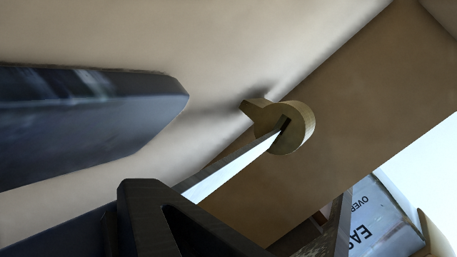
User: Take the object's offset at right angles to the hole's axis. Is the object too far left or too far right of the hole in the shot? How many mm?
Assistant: Left, 3.1 mm
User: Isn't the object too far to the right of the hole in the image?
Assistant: No
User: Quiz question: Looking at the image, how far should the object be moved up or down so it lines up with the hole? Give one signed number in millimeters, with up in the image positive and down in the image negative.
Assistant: +5.8 mm
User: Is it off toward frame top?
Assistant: No
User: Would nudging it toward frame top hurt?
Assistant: No
